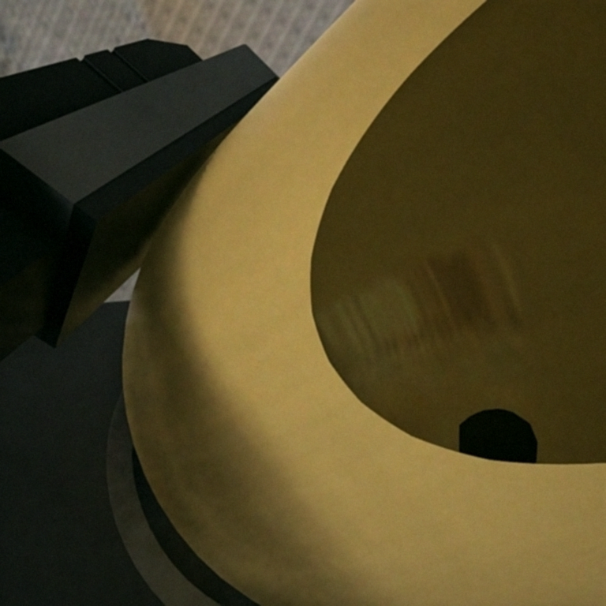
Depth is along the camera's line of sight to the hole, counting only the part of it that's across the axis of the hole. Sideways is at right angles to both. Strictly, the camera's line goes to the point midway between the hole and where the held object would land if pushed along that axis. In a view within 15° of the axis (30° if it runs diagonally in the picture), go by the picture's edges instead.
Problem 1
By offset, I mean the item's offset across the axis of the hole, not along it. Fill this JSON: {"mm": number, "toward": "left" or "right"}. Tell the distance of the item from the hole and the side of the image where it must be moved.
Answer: {"mm": 5.4, "toward": "right"}
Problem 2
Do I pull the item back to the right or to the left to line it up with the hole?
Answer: right
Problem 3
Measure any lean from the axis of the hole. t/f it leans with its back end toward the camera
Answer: true
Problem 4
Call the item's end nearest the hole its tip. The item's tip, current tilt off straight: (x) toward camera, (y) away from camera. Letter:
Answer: y
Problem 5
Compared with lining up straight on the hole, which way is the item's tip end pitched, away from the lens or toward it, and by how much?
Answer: Away from the lens, 18°
